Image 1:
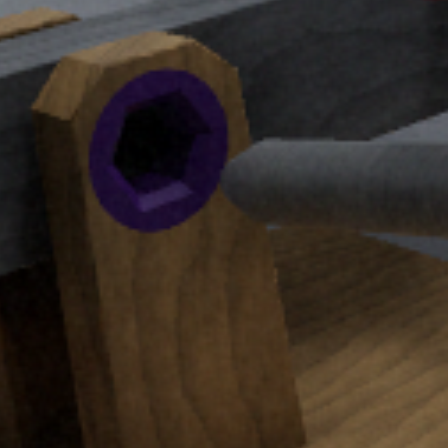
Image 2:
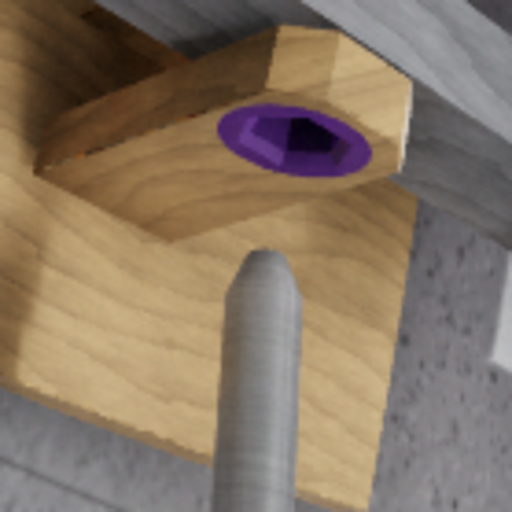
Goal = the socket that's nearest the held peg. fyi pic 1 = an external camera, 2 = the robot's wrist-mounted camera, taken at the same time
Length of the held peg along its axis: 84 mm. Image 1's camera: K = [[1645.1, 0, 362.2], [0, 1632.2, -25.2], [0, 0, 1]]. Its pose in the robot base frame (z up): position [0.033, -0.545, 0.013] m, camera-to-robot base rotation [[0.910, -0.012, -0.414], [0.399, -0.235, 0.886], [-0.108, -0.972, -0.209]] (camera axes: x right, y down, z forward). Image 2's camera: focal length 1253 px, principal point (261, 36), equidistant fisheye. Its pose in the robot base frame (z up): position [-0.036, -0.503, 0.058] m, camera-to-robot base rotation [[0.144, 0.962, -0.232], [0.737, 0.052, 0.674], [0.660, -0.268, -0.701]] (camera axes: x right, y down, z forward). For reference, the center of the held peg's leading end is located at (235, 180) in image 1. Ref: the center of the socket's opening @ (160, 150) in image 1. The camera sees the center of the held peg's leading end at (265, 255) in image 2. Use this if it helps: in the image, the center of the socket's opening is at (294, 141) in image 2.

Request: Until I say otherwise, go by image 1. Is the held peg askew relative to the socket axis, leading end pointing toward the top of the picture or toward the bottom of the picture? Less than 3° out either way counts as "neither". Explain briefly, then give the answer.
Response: Leading end at (235, 180)
20 mm back along its center line: (376, 187)
If it were straight, that would be at (370, 223)
The difference has a component of 36.6 px toward the top of the picture
At about 11.49 px/mm, that's 36.6 / 11.49 = 3.2 mm
Its tail end leans asin(3.2 / 20) = 9° that way, so its leading end points toward the bottom of the picture
Answer: Down
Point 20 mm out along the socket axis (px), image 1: (278, 187)
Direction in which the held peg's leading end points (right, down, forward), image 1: [-0.67, 0.06, 0.74]
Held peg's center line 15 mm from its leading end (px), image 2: (258, 391)
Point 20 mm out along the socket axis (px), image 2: (258, 314)
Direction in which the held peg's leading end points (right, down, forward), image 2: [0.05, -0.82, 0.57]
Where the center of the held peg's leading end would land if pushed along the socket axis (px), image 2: (289, 141)
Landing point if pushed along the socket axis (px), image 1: (159, 155)
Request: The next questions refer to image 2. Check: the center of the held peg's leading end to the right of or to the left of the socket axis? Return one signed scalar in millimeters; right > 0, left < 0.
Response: -0.5
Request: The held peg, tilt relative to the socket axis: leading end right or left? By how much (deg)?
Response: Left, 8°
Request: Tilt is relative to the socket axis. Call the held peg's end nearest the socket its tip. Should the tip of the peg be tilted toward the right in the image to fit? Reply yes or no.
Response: yes
